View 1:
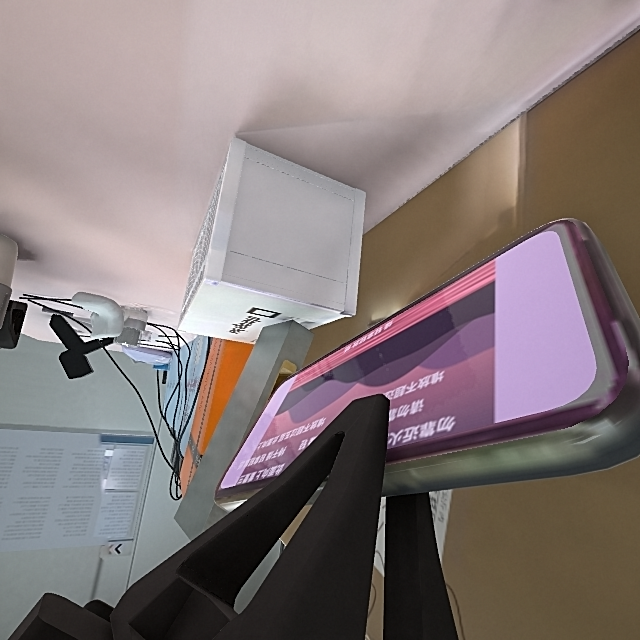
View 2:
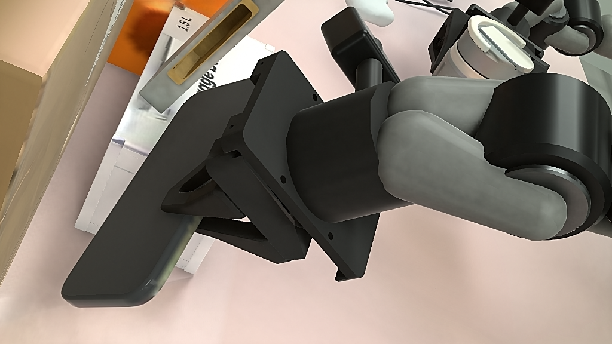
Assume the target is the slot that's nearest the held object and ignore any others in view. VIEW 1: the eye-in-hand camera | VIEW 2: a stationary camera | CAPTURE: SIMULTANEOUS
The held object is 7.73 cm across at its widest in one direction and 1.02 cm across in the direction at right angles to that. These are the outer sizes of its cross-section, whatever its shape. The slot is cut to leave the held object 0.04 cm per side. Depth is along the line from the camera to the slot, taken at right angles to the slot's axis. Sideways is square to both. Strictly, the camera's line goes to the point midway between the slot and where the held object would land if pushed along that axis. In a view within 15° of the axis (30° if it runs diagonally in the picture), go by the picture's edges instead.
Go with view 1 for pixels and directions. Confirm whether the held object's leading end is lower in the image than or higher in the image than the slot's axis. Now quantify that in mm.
Lower, 11.9 mm

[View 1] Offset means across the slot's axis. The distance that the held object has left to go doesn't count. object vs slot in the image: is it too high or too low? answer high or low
low
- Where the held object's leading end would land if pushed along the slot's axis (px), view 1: [224, 429]
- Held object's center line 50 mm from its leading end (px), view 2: [198, 143]
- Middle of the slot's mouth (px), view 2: [211, 43]

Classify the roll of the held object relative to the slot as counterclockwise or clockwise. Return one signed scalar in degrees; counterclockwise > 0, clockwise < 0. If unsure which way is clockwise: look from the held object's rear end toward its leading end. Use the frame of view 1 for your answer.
-16
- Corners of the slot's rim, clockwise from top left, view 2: [171, 69], [241, 2], [253, 14], [183, 80]
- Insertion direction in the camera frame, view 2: [0.24, -0.55, 0.80]
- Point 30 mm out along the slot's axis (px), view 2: [195, 62]
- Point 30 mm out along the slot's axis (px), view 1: [289, 426]
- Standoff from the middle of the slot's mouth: 43.5 mm
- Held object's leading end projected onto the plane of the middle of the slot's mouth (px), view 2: [253, 57]
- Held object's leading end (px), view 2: [233, 87]
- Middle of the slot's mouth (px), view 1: [266, 421]
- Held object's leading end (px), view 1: [253, 439]
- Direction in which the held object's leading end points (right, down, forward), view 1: [-0.59, 0.43, 0.68]

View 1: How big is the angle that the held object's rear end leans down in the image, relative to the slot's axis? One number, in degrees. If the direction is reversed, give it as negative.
-18
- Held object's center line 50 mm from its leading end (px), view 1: [306, 417]

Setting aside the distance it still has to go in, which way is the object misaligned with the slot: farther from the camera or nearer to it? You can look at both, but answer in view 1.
Nearer

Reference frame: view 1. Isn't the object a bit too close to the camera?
Yes
